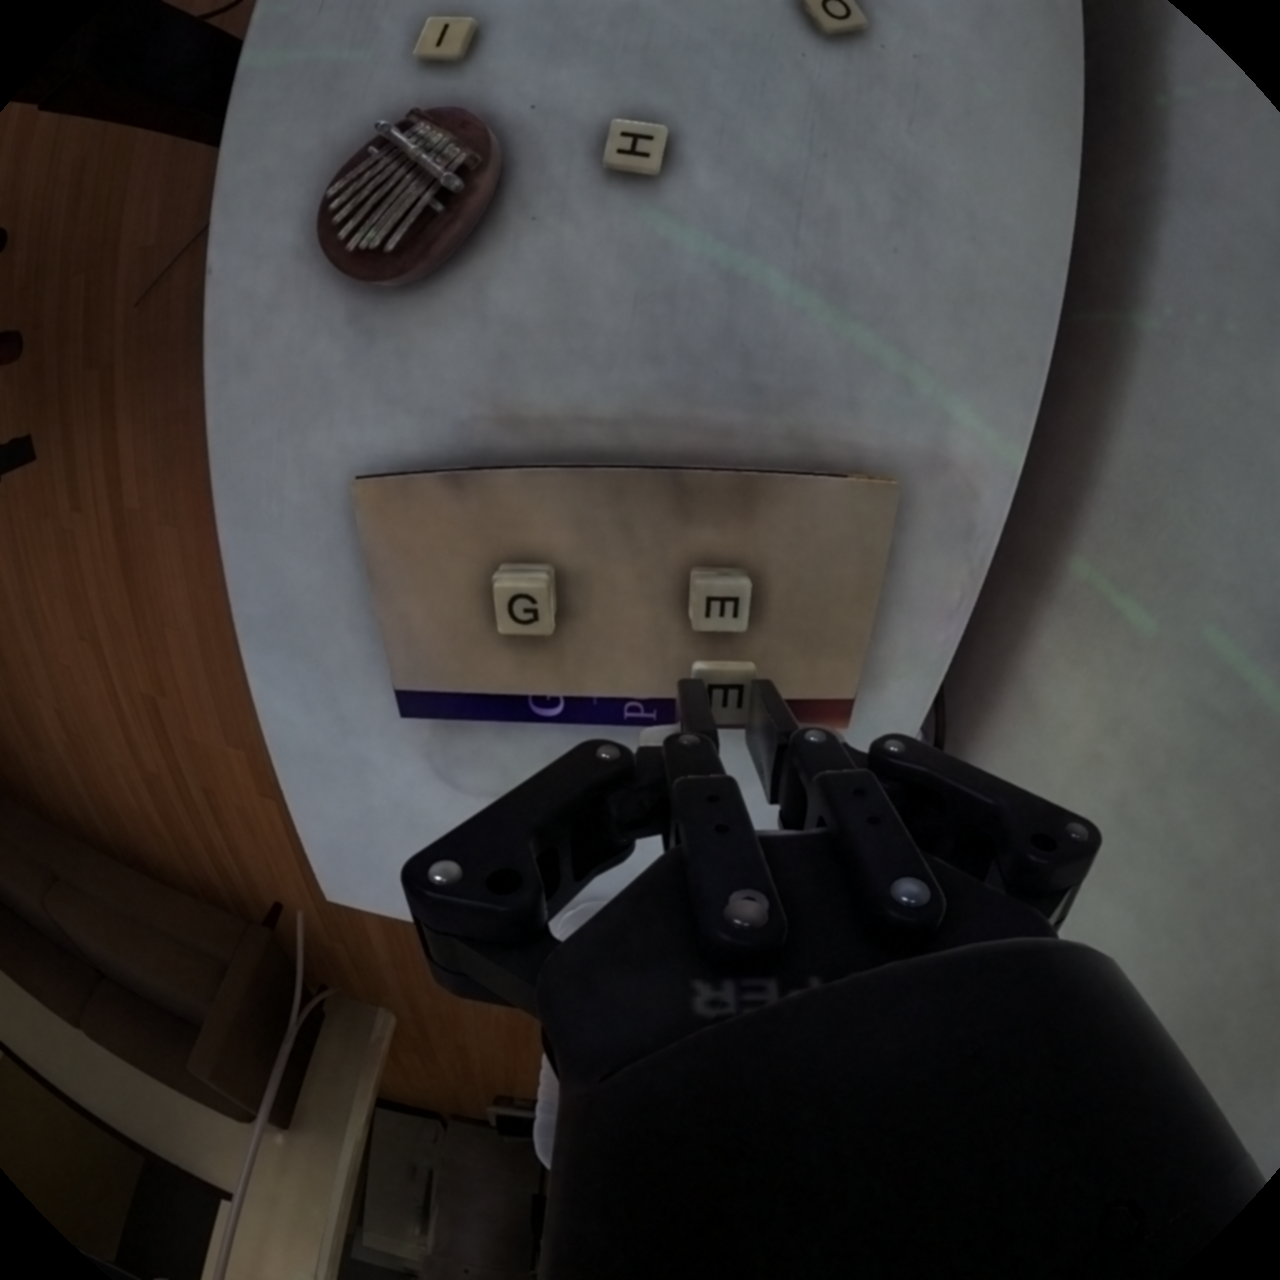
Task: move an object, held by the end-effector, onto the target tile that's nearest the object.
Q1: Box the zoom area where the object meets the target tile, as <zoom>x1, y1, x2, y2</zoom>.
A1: <zoom>620, 540, 840, 760</zoom>
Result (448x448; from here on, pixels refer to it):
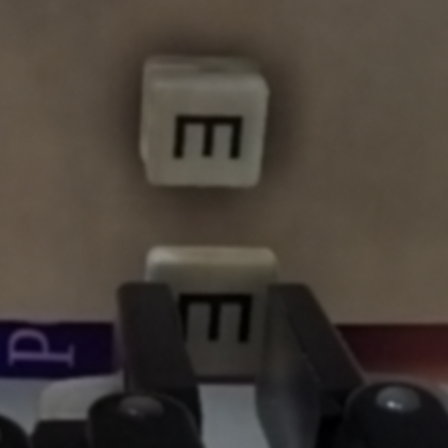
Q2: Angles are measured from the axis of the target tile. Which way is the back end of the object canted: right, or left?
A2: It's canted right.
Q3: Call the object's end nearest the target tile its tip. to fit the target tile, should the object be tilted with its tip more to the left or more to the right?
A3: right
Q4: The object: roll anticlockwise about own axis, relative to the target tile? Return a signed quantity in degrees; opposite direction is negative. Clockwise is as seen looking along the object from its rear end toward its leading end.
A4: -0.7
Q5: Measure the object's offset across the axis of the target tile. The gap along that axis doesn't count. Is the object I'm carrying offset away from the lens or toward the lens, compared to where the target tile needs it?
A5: It's offset away from the lens.
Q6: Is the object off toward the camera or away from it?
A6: away
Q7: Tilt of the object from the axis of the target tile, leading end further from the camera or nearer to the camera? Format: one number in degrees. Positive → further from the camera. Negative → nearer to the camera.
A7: 11.7
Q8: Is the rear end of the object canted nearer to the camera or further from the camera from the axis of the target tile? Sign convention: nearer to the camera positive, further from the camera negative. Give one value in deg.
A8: 11.7
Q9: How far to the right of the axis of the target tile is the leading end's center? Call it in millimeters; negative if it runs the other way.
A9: -5.4
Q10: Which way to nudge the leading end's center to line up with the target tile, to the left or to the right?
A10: Right
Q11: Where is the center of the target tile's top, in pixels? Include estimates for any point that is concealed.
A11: (207, 137)
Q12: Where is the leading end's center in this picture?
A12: (206, 306)
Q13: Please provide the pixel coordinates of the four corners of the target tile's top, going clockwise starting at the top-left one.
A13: (152, 82), (270, 85), (259, 189), (146, 187)
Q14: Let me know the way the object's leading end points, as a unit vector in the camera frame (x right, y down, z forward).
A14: [-0.01, -0.30, 0.95]
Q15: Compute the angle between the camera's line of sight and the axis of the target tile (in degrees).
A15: 27.6°
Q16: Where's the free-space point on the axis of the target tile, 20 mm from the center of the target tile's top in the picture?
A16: (221, 197)
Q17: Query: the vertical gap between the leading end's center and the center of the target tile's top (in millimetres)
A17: 27.2 mm
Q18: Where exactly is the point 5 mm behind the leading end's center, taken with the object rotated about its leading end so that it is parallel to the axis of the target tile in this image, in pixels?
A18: (209, 325)
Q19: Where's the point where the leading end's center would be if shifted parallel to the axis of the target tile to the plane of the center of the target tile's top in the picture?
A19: (190, 214)
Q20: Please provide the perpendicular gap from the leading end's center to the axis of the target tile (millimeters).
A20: 15.0 mm
